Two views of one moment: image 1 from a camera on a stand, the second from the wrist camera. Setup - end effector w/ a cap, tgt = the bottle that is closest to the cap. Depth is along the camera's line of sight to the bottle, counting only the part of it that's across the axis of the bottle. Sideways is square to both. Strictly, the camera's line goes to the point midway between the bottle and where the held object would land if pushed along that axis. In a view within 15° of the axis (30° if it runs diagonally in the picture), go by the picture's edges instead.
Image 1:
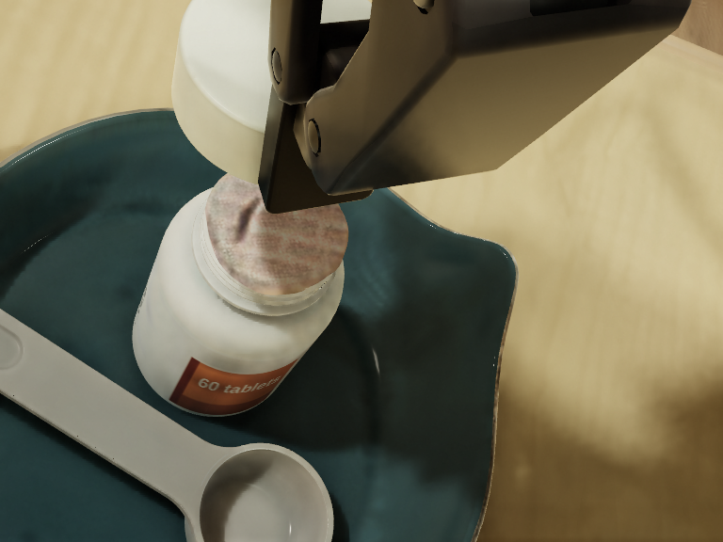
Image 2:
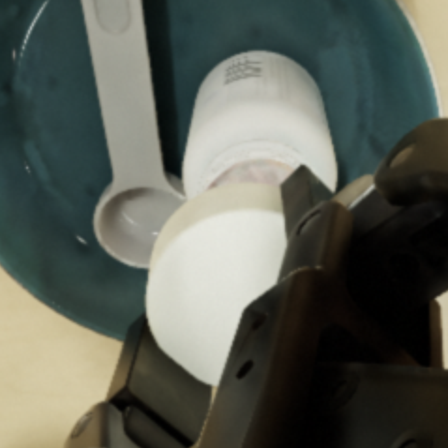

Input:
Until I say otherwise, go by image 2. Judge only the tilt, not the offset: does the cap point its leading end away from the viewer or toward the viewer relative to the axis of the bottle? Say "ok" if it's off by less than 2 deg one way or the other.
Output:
Away
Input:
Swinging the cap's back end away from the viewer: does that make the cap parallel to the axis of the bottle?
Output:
Yes
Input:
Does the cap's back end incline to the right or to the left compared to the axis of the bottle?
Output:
Right
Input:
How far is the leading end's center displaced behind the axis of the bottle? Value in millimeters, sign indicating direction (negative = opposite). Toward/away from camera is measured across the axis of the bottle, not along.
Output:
-12.3
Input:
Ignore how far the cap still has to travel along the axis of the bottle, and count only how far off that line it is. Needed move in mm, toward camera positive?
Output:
-12.3 mm
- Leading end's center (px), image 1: (279, 101)
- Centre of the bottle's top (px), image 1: (279, 225)
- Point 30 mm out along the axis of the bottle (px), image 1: (312, 167)
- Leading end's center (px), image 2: (246, 272)
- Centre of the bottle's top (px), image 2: (260, 217)
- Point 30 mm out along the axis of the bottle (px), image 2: (261, 271)
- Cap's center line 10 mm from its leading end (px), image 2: (247, 291)
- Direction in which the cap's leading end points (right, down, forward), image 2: [-0.08, -0.41, 0.91]
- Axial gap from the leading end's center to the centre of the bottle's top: 49.6 mm
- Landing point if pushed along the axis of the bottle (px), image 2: (247, 180)
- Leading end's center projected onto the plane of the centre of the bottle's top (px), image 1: (230, 209)
